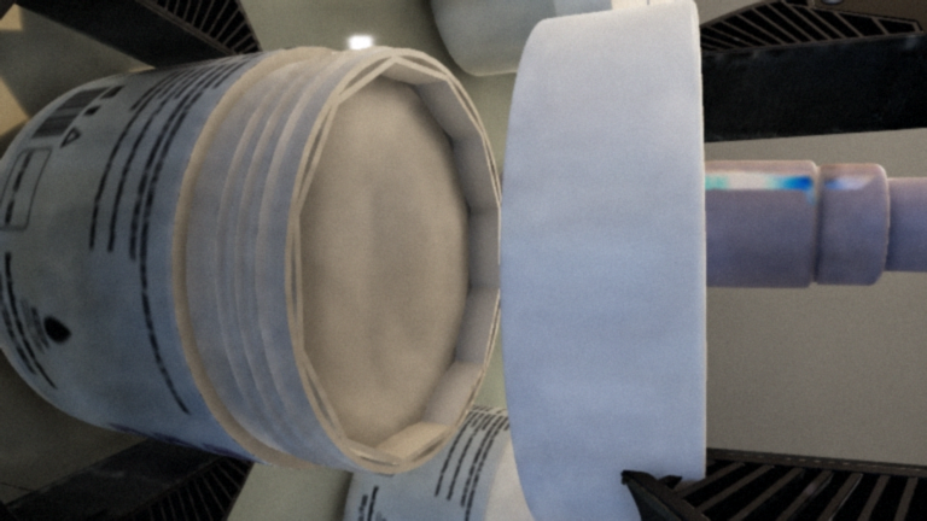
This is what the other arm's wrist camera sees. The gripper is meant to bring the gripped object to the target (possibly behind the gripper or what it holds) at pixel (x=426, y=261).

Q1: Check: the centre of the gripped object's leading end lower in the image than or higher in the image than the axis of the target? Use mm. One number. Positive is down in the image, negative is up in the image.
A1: +1.5

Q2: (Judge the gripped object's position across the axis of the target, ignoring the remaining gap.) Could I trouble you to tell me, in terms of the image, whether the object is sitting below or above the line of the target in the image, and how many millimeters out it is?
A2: Below, 1.5 mm

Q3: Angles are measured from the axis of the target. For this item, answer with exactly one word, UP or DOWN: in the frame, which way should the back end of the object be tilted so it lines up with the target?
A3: DOWN

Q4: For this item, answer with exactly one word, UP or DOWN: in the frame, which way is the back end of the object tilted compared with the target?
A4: UP

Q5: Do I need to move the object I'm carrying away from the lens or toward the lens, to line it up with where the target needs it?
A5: I need to move it toward the lens.

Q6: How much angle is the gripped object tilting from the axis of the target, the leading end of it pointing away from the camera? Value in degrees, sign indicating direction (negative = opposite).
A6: -7

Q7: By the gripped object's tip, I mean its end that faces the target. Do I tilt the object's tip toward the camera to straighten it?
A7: No.

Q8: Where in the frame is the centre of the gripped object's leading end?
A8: (563, 273)

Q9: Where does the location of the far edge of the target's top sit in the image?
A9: (505, 265)

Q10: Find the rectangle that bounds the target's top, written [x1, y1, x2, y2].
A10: [284, 51, 505, 472]

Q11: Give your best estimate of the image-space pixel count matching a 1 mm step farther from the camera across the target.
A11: 2.1

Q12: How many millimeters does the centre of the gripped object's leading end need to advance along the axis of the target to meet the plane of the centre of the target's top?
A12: 32.3 mm

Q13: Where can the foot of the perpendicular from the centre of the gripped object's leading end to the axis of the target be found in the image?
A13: (561, 266)

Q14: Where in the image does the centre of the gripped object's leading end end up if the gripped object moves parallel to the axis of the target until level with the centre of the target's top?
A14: (429, 268)
